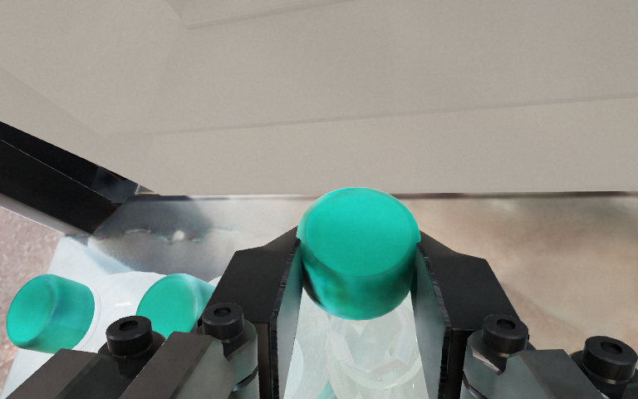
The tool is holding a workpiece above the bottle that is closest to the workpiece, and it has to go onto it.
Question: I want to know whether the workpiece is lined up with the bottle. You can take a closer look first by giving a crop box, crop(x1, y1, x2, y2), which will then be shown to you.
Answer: crop(190, 109, 480, 399)
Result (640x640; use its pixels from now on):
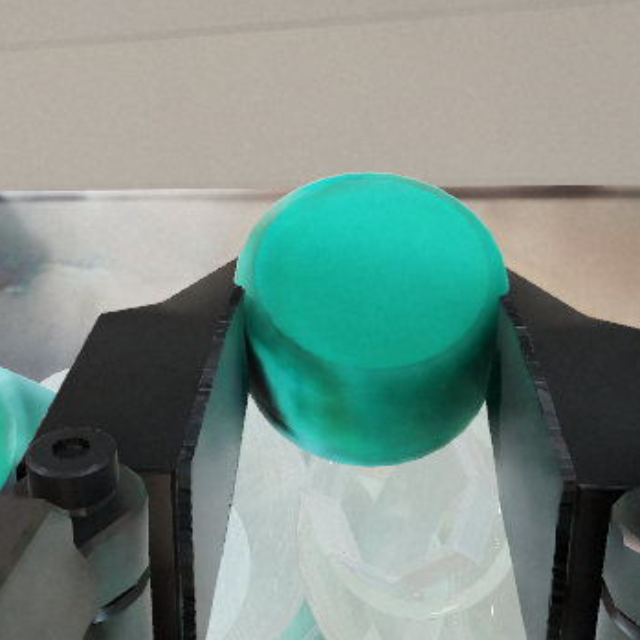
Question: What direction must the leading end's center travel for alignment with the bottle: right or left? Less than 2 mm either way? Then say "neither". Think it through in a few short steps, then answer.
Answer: Leading end at (366, 352), bottle at (386, 483)
Gap along the axis ≈ 20.1 mm
Pushed straight on, it lands at (409, 393)
Its miss has a component of 27.0 px right
Scale that way ≈ 7.08 px/mm
Offset = 27.0 / 7.08 = 3.8 mm
Answer: left
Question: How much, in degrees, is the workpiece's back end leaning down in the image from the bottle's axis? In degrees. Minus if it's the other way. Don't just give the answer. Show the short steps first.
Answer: Leading end at (366, 352)
10 mm back along its center line: (369, 306)
If it were straight, that would be at (341, 326)
The difference has a component of 19.4 px up in the image
At about 8.21 px/mm, that's 19.4 / 8.21 = 2.4 mm
Its back end leans asin(2.4 / 10) = 14° that way, so its leading end points down in the image
Answer: -14
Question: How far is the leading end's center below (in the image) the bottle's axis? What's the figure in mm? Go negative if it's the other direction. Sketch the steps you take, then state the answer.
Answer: Leading end at (366, 352), bottle at (386, 483)
Gap along the axis ≈ 20.1 mm
Pushed straight on, it lands at (409, 393)
Its miss has a component of 87.8 px up in the image
Scale that way ≈ 7.28 px/mm
Offset = 87.8 / 7.28 = 12.1 mm
Answer: -12.1
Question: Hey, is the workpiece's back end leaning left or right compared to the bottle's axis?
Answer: right
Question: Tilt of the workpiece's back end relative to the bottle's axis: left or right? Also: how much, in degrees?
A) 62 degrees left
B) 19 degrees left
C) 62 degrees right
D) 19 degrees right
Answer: D
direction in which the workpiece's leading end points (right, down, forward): [0.03, 0.64, 0.77]
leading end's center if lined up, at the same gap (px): (339, 452)
